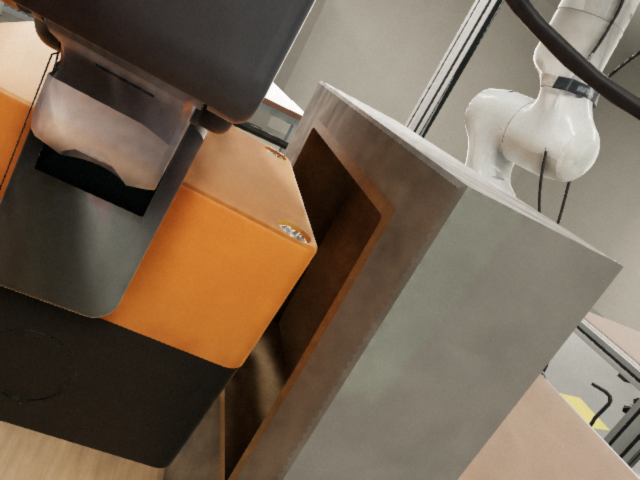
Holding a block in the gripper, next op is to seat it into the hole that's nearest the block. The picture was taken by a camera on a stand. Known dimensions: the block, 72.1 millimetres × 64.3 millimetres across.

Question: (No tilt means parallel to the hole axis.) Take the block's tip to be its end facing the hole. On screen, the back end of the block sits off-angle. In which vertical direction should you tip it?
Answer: Down
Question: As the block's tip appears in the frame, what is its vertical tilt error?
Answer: Tip tilted down
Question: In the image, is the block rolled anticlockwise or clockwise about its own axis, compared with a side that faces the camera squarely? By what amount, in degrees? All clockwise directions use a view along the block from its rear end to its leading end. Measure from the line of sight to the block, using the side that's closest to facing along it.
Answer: 27.0° clockwise
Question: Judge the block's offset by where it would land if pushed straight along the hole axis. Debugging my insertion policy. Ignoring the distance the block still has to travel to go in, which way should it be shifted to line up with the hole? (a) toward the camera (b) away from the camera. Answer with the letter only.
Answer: a
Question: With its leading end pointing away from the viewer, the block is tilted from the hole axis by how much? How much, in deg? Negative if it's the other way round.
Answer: +0.7
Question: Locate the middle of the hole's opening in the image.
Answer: [277, 274]
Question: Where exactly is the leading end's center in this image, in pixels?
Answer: [242, 291]
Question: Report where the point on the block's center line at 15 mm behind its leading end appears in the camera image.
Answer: [192, 268]
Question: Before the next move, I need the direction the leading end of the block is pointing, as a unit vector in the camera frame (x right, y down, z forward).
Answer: [0.83, 0.44, 0.33]
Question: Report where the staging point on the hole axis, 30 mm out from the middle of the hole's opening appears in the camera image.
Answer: [167, 232]
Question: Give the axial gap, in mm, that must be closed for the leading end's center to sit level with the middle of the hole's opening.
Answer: 5 mm
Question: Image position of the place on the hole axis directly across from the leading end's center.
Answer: [258, 267]
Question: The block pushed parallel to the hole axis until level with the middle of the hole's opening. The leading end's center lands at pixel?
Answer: [259, 297]
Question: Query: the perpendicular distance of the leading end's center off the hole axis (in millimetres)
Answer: 11
